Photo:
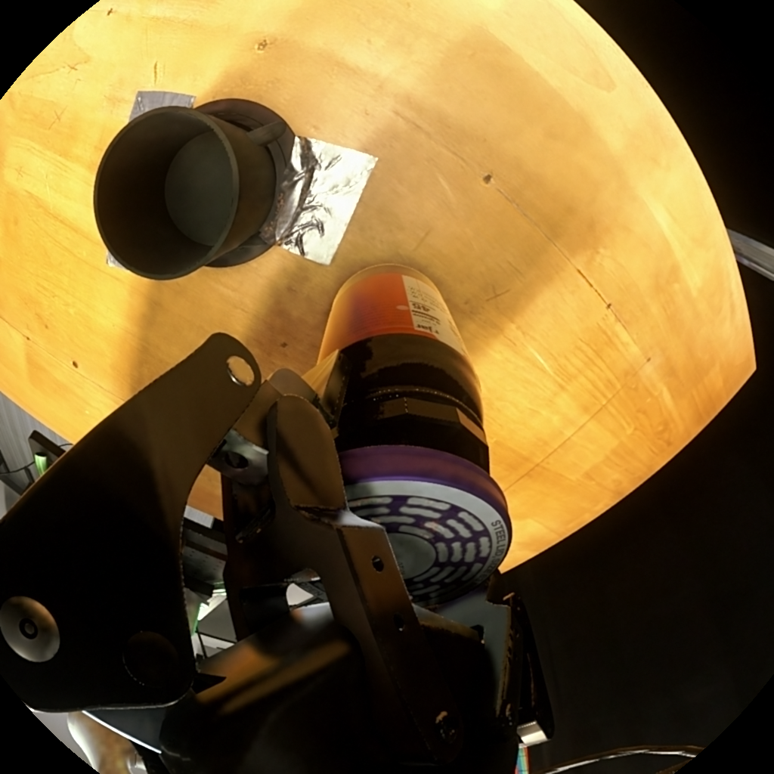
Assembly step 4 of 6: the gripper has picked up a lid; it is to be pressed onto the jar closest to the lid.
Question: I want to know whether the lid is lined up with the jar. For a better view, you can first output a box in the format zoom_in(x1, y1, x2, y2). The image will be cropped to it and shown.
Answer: zoom_in(230, 320, 590, 680)
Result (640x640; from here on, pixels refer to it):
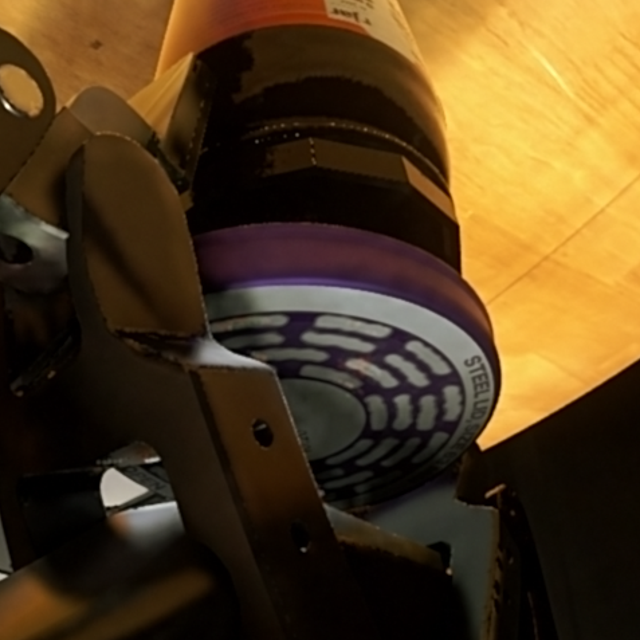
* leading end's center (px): (284, 386)
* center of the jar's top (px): (305, 287)
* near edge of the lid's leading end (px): (268, 220)
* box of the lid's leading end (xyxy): [72, 219, 493, 481]
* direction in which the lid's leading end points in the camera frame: [-0.02, -0.46, 0.89]
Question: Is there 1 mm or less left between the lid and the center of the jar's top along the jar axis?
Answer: no
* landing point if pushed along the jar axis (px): (278, 275)
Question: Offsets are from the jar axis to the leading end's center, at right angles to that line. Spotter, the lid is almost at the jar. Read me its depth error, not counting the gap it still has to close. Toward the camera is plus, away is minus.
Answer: +4 mm
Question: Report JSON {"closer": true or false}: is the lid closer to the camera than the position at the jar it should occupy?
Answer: {"closer": true}
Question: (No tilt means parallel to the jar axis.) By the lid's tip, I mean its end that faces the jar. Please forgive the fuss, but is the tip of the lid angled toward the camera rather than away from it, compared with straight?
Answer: No
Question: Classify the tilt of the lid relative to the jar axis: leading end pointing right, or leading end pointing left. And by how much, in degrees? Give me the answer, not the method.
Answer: 1° right
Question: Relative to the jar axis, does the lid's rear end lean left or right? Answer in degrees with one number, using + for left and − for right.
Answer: 1
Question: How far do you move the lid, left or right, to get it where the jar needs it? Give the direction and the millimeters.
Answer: 5 mm right
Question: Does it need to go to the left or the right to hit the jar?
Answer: right
